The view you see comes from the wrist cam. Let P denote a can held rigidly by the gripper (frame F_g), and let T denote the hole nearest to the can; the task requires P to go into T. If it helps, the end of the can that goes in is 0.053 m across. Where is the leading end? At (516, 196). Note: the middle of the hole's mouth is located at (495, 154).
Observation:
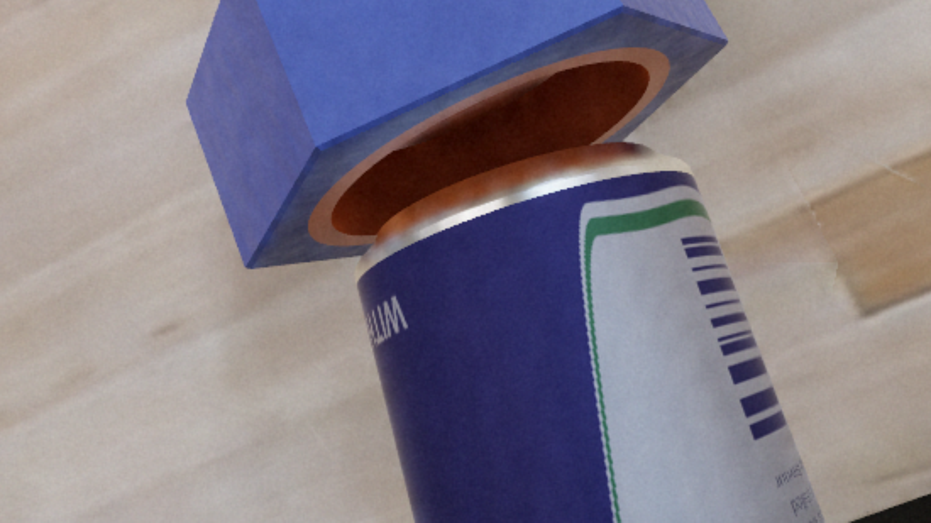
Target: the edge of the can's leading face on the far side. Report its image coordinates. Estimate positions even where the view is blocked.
(528, 222)
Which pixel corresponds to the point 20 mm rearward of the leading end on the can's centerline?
(556, 325)
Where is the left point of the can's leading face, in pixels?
(375, 242)
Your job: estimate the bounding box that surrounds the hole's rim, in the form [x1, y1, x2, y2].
[331, 61, 649, 235]
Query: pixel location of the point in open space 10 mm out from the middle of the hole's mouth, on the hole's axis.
(522, 210)
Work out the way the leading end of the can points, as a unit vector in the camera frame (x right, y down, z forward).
[-0.29, -0.89, 0.36]
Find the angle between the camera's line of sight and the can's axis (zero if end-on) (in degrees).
78
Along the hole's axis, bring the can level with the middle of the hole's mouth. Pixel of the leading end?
(493, 148)
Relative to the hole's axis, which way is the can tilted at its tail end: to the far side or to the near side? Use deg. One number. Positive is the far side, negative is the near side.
0
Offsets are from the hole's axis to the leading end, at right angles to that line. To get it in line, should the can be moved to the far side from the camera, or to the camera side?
To the far side from the camera, 3.6 mm.
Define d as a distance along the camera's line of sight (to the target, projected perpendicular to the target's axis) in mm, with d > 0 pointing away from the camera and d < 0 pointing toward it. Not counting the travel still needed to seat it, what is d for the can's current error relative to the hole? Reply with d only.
-3.6
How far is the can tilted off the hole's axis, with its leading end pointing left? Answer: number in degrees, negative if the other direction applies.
-8
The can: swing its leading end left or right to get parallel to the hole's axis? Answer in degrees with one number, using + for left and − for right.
+8
